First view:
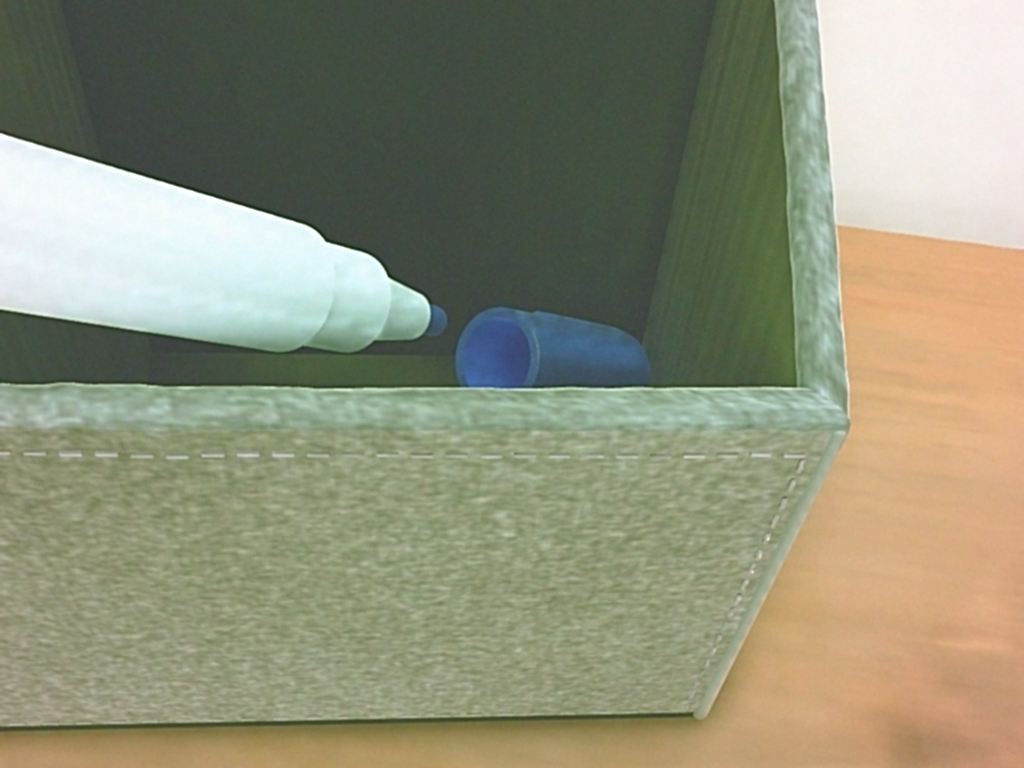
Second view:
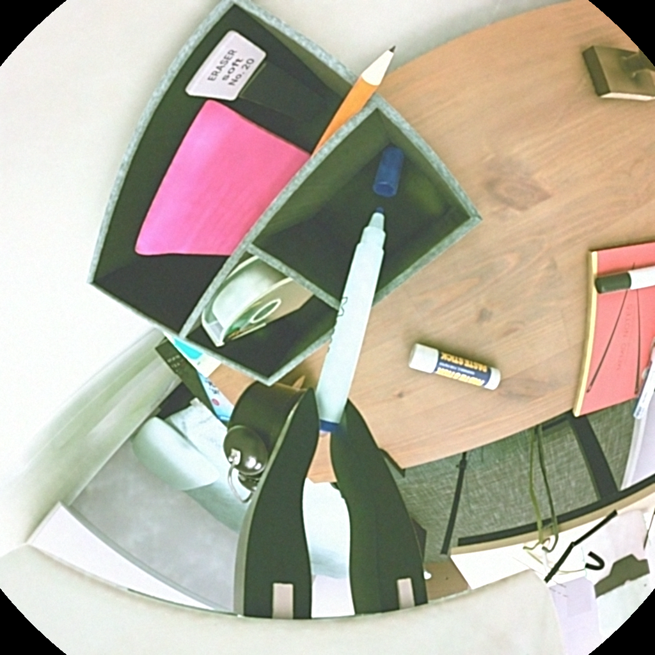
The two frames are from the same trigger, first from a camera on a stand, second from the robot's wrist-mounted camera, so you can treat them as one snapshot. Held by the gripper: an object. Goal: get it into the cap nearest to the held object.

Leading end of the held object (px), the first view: (438, 322)
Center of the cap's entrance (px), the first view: (495, 359)
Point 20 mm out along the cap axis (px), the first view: (407, 348)
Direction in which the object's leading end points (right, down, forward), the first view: [0.53, 0.09, 0.84]
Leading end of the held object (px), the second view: (380, 208)
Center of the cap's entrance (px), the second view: (384, 189)
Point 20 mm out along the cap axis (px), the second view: (378, 214)
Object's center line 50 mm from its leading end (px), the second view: (361, 284)
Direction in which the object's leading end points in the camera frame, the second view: [0.27, -0.94, 0.20]
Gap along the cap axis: 18.7 mm
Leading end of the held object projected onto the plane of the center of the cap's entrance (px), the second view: (386, 185)
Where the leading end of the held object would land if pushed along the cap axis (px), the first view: (519, 334)
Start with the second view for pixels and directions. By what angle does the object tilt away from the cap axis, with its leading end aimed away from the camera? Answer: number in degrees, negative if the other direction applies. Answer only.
3
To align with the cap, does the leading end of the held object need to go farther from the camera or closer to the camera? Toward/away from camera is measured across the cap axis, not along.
Farther
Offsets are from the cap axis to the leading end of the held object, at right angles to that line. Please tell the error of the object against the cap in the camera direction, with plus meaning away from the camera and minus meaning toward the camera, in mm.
-5.3 mm
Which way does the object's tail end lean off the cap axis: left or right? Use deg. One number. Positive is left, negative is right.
-1
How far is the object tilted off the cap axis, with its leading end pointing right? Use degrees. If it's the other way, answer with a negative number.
-1
